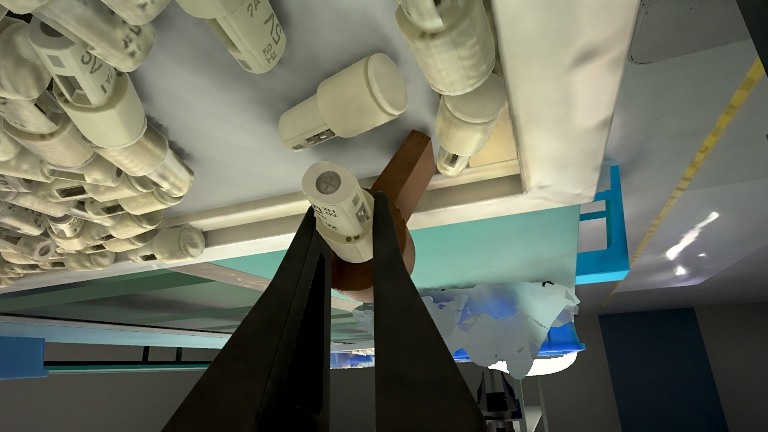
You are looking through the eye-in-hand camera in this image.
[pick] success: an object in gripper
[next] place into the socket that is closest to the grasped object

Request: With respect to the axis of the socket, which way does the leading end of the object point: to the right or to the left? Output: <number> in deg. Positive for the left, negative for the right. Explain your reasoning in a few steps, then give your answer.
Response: Leading end at (358, 237)
30 mm back along its center line: (340, 204)
If it were straight, that would be at (333, 208)
The difference has a component of 6.6 px to the right
At about 3.38 px/mm, that's 6.6 / 3.38 = 2.0 mm
Its tail end leans asin(2.0 / 30) = 4° that way, so its leading end points to the left
So: 4
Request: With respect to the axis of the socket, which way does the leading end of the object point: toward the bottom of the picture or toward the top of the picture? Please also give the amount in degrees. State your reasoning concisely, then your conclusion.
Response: Leading end at (358, 237)
30 mm back along its center line: (340, 204)
If it were straight, that would be at (333, 208)
The difference has a component of 3.2 px toward the top of the picture
At about 3.28 px/mm, that's 3.2 / 3.28 = 1.0 mm
Its tail end leans asin(1.0 / 30) = 2° that way, so its leading end points toward the bottom of the picture
So: Down, 2°
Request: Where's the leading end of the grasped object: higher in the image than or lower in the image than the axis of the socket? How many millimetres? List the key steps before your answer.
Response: Leading end at (358, 237), socket at (352, 237)
Gap along the axis ≈ 10.7 mm
Pushed straight in, it lands at (364, 245)
Its miss has a component of 9.0 px toward the bottom of the picture
Scale that way ≈ 2.56 px/mm
Offset = 9.0 / 2.56 = 3.5 mm
So: Lower, 3.5 mm
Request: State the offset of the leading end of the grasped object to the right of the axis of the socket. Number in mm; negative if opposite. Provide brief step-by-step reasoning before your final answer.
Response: Leading end at (358, 237), socket at (352, 237)
Gap along the axis ≈ 10.7 mm
Pushed straight in, it lands at (364, 245)
Its miss has a component of 11.9 px to the right
Scale that way ≈ 2.59 px/mm
Offset = 11.9 / 2.59 = 4.6 mm
So: 4.6
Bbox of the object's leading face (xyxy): [331, 212, 384, 263]
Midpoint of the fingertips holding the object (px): (350, 207)
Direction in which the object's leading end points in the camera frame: [0.11, 0.36, 0.93]
